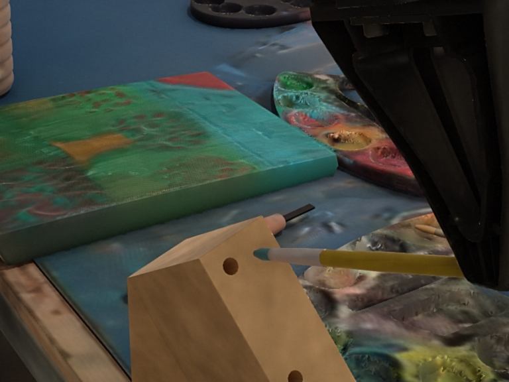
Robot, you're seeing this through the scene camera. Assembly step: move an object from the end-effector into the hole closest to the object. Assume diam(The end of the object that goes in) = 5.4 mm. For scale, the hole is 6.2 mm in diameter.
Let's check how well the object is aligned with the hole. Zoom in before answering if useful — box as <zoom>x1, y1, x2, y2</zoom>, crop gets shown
<zoom>220, 210, 320, 310</zoom>
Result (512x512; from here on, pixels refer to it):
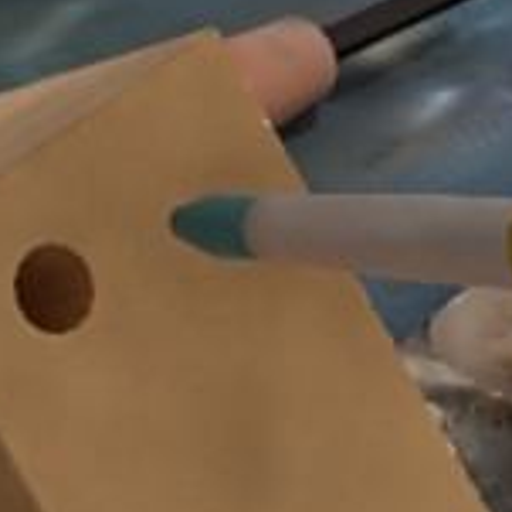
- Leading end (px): (179, 221)
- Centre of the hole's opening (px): (54, 288)
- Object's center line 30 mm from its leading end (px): (419, 238)
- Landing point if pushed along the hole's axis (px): (98, 242)

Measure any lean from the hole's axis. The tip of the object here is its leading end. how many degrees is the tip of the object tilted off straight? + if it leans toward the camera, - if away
-2°

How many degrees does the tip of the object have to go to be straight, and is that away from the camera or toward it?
2°, toward the camera

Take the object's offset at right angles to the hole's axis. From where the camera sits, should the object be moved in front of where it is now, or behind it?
in front

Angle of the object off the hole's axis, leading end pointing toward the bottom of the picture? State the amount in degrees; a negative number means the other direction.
-9

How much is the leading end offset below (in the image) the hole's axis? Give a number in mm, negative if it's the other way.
-2.3

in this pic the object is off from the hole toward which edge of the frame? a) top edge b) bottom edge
a
